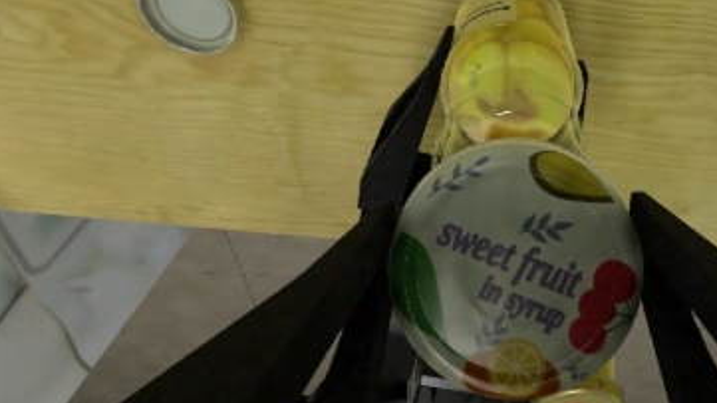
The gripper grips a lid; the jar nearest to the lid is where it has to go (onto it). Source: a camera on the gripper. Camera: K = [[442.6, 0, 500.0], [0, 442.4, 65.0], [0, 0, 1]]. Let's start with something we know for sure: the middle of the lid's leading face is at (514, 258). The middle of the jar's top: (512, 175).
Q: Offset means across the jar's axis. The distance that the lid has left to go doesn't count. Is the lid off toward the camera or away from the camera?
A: toward the camera
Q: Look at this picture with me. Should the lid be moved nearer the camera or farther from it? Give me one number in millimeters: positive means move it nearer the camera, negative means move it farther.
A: -12 mm
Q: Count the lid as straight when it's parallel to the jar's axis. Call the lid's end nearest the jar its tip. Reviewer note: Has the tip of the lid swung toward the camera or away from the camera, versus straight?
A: The tip has swung 31° away from the camera.
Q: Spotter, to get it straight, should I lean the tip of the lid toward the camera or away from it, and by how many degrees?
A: Toward the camera, 31°
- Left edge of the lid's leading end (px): (393, 259)
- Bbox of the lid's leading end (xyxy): [394, 137, 636, 379]
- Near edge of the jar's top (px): (511, 110)
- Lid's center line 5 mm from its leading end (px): (515, 267)
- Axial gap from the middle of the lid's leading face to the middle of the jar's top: 39 mm
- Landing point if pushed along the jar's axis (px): (512, 149)
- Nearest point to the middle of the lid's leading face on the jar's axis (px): (514, 286)
